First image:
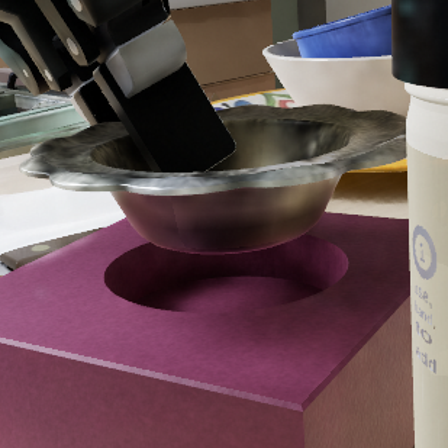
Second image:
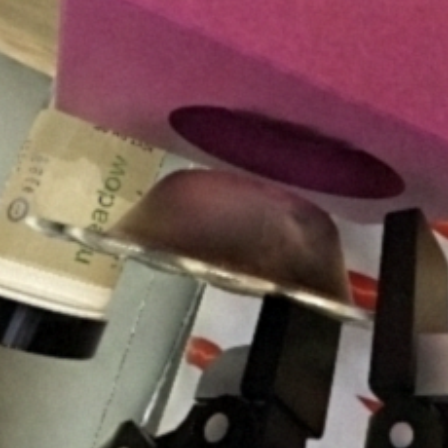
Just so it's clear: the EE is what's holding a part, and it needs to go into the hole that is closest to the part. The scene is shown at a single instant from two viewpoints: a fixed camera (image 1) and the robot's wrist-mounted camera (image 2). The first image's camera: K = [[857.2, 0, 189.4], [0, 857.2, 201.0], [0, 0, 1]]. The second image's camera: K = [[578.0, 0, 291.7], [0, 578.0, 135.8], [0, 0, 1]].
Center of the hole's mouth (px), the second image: (284, 158)
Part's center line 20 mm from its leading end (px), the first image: (222, 151)
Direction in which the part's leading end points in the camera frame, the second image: [0.27, -0.92, 0.29]
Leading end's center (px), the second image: (254, 192)
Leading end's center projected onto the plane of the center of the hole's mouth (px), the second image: (266, 154)
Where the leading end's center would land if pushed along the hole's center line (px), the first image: (231, 271)
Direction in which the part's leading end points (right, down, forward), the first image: [0.08, 0.96, 0.25]
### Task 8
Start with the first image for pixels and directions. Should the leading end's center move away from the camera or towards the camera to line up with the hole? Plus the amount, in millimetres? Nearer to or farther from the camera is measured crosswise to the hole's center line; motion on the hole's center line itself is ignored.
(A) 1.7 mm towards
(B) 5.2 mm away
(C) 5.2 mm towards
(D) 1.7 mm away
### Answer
B
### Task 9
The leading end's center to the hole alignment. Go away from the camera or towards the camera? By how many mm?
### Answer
Away, 5.2 mm
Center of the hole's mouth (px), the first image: (225, 264)
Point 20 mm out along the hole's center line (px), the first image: (219, 188)
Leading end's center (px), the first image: (228, 232)
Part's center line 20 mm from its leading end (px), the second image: (229, 271)
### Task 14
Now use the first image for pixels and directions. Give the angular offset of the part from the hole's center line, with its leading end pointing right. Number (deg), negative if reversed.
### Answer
0.5
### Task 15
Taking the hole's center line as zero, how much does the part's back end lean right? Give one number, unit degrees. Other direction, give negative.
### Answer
-0.5
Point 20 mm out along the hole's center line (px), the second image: (260, 234)
